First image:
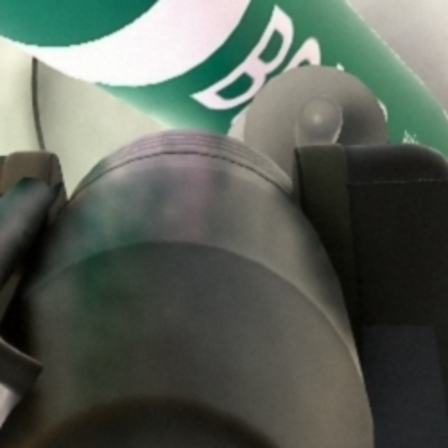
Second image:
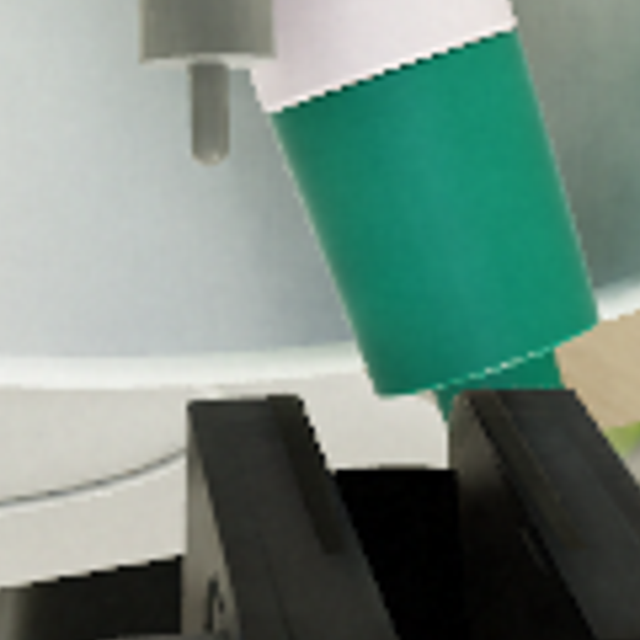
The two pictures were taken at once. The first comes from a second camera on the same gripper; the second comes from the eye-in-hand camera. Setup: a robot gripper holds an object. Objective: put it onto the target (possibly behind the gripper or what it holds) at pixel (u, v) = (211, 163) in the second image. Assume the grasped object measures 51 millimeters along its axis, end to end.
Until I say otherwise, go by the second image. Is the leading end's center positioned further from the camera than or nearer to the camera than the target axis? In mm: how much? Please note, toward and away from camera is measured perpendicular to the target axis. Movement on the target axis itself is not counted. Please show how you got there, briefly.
Leading end at (367, 486), target at (211, 163)
Gap along the axis ≈ 23.0 mm
Pushed straight on, it lands at (334, 134)
Its miss has a component of 17.1 px nearer to the camera
Scale that way ≈ 5.4 px/mm
Offset = 17.1 / 5.4 = 3.2 mm
Answer: Nearer, 3.2 mm
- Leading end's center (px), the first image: (186, 260)
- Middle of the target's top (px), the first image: (320, 118)
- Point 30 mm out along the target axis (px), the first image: (351, 178)
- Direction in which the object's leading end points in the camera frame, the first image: [0.08, 0.01, 1.00]
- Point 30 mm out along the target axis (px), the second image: (247, 620)
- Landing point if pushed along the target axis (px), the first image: (197, 197)
